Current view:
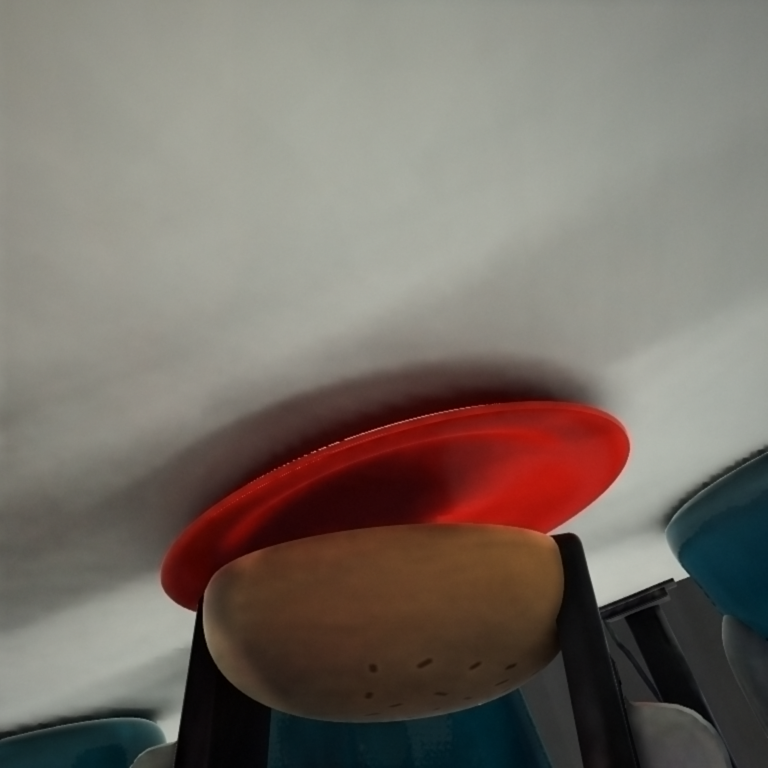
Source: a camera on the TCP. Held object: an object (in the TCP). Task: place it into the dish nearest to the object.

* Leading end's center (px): (390, 573)
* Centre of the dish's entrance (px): (400, 535)
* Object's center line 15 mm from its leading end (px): (397, 656)
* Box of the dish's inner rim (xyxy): [193, 429, 590, 609]
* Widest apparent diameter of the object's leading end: 351 px
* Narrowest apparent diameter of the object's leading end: 92 px
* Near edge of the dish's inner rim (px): (379, 452)
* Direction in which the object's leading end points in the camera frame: [-0.08, -0.85, 0.52]
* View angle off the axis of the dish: 73.0°
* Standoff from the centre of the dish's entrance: 8.9 mm
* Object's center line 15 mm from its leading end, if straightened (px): (413, 653)
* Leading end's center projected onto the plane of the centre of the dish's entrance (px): (377, 530)
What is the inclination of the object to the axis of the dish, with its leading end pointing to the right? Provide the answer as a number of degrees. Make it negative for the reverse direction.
11.8
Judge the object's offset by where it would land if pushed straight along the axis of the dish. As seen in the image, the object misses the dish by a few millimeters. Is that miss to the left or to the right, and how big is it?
To the left, 4.3 mm
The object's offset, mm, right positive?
-4.3 mm
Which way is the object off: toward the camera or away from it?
Toward the camera, 8.1 mm.
